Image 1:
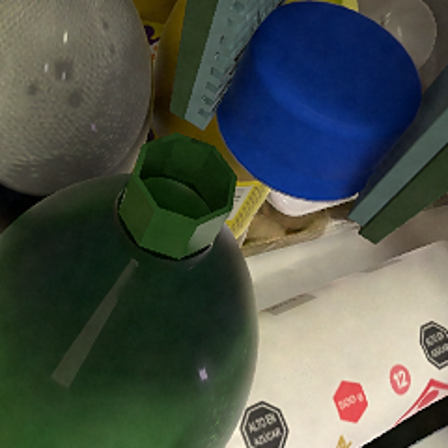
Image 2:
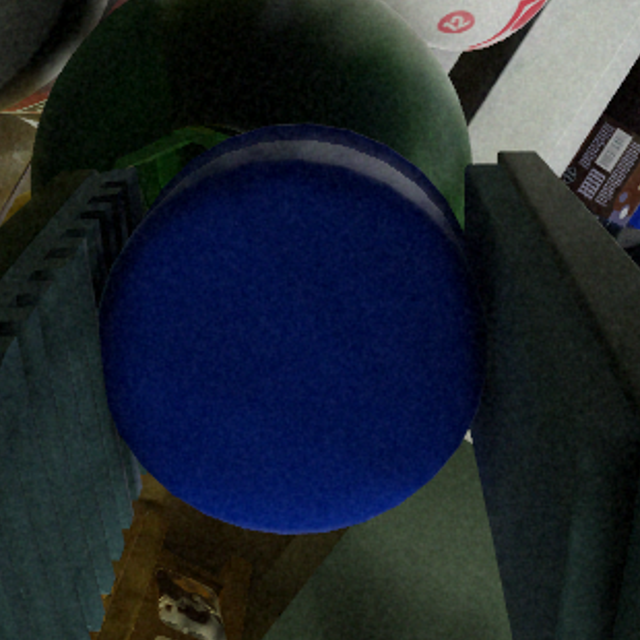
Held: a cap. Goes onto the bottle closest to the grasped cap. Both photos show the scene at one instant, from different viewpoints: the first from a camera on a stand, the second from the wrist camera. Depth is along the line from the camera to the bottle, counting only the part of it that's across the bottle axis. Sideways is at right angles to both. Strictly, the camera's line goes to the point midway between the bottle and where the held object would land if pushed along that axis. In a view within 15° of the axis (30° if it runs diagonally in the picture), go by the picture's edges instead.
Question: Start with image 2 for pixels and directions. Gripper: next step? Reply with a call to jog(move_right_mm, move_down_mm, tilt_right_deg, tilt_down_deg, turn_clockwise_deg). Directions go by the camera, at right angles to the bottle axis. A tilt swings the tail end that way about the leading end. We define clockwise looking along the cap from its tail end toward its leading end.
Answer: jog(-15.4, -2.5, 1, -5, 0)
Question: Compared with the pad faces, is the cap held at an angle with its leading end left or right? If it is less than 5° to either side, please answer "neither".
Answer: neither
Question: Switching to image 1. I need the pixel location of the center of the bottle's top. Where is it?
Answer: (186, 176)
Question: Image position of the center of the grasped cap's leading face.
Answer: (299, 126)
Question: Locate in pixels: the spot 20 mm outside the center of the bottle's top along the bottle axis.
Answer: (213, 121)
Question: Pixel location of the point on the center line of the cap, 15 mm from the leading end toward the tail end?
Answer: (332, 72)
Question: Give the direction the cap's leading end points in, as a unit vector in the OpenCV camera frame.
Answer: [-0.22, 0.63, 0.74]
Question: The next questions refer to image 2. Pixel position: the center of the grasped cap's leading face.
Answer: (300, 297)
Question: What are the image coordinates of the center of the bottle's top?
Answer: (188, 229)
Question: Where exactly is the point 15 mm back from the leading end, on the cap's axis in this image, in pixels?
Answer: (290, 351)
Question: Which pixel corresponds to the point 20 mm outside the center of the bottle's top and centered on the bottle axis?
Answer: (159, 251)
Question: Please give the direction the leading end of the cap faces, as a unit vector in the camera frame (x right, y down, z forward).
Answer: [-0.03, -0.39, 0.92]
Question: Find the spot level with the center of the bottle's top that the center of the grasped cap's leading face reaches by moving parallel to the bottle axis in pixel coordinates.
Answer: (310, 246)
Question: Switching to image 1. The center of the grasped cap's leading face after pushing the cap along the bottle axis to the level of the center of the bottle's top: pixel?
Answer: (236, 224)
